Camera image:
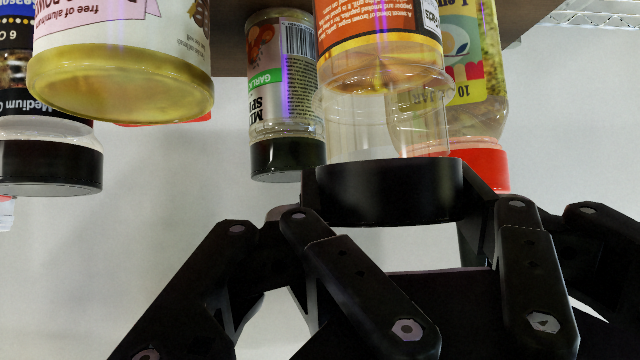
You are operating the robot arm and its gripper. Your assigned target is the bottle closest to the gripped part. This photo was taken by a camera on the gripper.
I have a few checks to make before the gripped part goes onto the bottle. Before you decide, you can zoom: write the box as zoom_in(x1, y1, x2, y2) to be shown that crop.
zoom_in(200, 0, 460, 260)
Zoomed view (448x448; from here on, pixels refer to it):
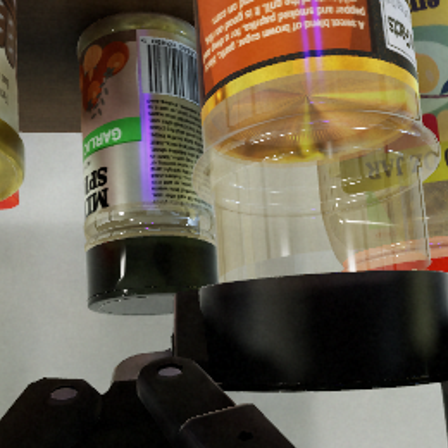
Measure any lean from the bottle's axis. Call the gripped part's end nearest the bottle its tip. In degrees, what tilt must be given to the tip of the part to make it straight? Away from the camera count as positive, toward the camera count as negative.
+7°
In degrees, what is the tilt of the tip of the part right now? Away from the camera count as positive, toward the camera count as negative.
-7°
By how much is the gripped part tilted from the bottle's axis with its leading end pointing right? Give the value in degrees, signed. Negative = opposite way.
2
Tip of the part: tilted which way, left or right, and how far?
2° to the right
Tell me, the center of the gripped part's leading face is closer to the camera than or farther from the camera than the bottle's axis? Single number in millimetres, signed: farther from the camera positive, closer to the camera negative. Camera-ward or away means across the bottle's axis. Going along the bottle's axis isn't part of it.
3.4
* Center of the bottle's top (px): (314, 186)
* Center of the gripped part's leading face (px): (321, 282)
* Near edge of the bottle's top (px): (310, 142)
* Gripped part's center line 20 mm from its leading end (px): (326, 371)
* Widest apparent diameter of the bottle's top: 237 px
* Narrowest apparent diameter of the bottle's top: 75 px
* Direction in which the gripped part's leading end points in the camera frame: [-0.05, -1.00, 0.04]
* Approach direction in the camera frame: [-0.06, -0.99, 0.16]
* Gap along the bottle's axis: 21.7 mm
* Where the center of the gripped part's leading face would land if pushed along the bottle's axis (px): (312, 191)
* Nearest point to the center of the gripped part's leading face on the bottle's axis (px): (322, 280)
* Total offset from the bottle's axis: 3.4 mm
